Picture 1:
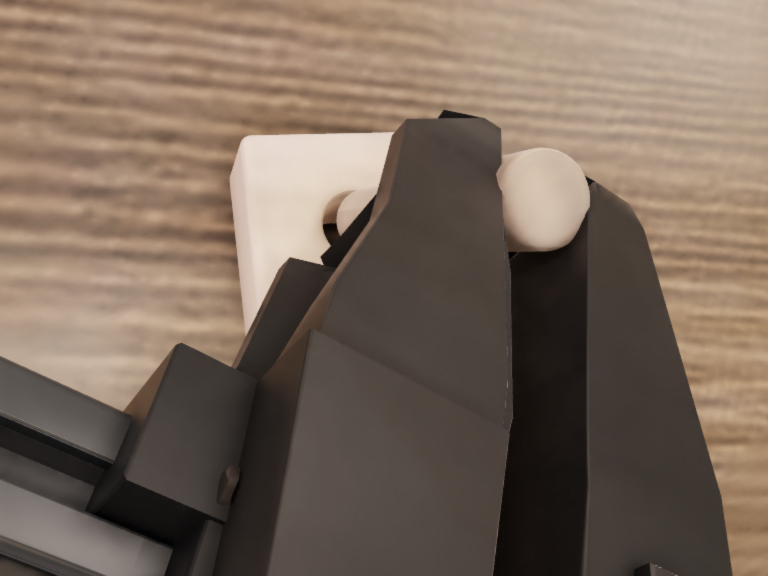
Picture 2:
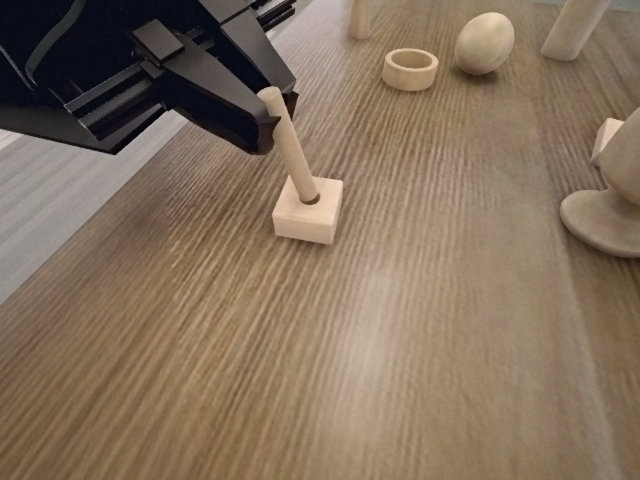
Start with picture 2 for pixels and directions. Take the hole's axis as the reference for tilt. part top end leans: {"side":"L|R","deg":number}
{"side":"L","deg":14.6}

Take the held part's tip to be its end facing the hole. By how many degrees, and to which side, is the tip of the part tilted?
14.6° to the right

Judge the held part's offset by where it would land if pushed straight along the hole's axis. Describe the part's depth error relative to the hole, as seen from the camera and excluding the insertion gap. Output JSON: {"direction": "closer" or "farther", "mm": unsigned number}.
{"direction": "closer", "mm": 0.7}

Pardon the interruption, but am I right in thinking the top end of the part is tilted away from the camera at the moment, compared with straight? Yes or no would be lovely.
Yes

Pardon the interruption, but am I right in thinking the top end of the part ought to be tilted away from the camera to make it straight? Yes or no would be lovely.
No

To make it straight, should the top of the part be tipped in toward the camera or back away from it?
It should be tipped 1.8 degrees in toward the camera.
